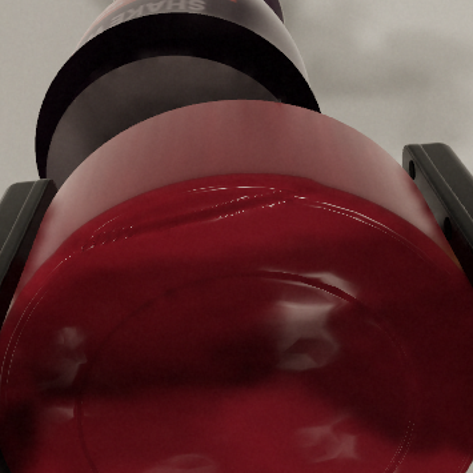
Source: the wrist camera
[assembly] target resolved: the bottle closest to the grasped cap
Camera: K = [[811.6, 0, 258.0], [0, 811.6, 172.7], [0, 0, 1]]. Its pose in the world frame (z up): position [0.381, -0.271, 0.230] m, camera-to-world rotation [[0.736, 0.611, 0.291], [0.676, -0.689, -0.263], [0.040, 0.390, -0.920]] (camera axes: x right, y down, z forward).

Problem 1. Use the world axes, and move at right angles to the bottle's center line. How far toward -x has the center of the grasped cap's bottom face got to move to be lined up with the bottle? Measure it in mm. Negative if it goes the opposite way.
6.2
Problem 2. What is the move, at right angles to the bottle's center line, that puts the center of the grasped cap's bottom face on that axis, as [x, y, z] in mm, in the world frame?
[-6.2, -6.7, 0.0]
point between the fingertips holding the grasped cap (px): (234, 214)
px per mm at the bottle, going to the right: 6.3
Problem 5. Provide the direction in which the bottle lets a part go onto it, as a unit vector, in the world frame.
[0.00, 0.00, -1.00]
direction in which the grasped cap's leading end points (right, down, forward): [-0.06, -0.40, 0.91]
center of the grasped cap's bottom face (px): (239, 294)
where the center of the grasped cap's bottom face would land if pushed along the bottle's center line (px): (235, 178)
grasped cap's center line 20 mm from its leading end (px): (247, 403)
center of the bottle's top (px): (178, 183)
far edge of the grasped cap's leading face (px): (228, 454)
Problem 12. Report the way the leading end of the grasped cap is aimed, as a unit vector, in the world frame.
[-0.02, -0.01, -1.00]
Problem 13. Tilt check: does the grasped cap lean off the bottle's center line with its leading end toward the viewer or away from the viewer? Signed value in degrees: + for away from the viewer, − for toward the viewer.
-1
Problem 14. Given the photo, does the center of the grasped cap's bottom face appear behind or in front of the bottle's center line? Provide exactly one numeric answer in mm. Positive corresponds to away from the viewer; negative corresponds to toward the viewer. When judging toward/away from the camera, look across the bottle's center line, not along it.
-1.3
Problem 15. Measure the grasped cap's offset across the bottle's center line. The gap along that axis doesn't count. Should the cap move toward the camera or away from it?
away
